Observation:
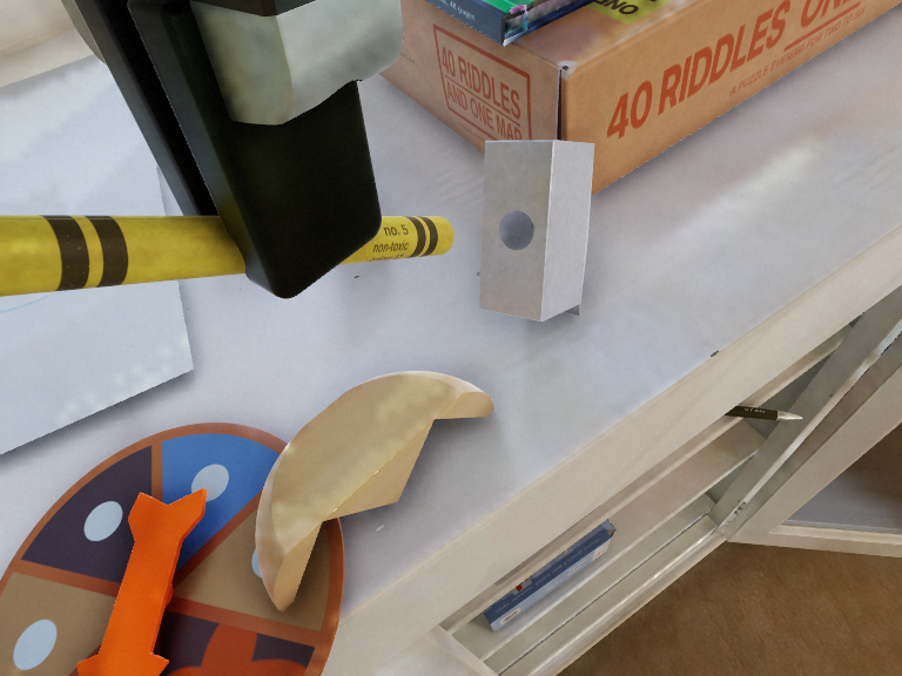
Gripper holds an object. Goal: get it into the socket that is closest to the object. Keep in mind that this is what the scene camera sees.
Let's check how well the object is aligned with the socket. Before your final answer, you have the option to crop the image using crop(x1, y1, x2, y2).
crop(310, 40, 570, 300)
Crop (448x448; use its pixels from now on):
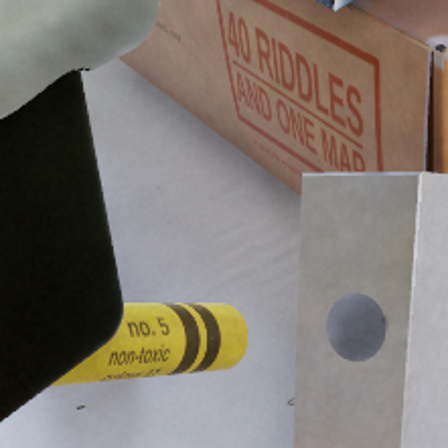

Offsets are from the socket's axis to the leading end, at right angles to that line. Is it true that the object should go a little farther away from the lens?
Yes

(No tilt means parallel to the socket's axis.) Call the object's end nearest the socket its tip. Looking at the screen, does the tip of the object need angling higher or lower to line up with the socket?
Higher

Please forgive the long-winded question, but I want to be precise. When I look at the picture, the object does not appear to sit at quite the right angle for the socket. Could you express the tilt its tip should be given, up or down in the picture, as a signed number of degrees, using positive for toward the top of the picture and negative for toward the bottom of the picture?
+4°

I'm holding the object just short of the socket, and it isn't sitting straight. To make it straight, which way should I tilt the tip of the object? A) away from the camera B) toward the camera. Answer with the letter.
B

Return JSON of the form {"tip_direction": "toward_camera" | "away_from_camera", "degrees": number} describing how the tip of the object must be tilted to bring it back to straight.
{"tip_direction": "toward_camera", "degrees": 2}

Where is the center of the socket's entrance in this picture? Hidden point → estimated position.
(355, 327)

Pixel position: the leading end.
(222, 336)

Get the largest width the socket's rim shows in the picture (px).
69

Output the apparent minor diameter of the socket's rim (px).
59

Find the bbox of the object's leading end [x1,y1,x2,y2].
[196, 303, 250, 369]

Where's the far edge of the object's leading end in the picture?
(197, 341)

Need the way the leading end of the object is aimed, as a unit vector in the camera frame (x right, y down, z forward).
[0.57, -0.18, 0.80]

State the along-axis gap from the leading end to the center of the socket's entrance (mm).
35

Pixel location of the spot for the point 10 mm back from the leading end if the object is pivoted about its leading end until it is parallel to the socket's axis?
(170, 345)

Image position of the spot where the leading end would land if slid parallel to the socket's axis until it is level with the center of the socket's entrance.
(359, 315)

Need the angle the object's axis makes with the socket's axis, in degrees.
4
